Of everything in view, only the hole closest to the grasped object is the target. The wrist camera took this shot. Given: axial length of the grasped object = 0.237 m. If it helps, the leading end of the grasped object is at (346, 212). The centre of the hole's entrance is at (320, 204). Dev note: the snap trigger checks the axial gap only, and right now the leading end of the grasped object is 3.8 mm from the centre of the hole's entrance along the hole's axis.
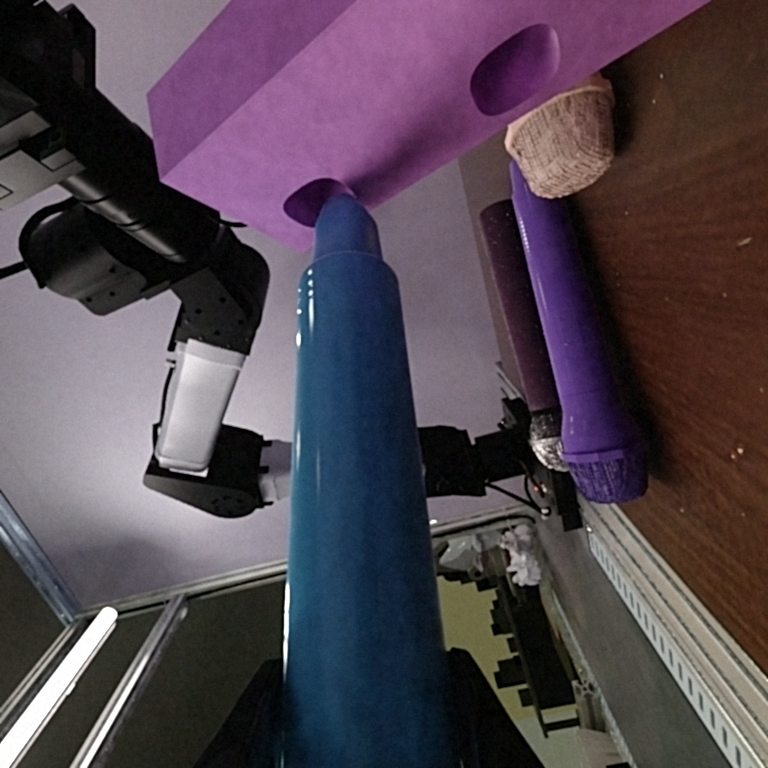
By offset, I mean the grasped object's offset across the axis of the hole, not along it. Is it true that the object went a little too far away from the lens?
Yes
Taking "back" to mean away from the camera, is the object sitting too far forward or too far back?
too far back
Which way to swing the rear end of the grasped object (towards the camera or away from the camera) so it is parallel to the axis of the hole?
away
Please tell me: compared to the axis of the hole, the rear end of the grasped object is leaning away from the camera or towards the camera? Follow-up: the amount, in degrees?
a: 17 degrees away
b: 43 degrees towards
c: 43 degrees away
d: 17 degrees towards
d
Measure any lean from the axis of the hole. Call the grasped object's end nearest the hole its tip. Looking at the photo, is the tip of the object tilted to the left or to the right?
To the right.
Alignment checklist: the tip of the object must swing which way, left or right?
left
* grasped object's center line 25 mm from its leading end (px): (348, 262)
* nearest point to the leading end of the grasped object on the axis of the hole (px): (322, 213)
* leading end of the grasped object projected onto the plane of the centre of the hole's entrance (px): (343, 203)
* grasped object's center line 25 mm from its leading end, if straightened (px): (362, 273)
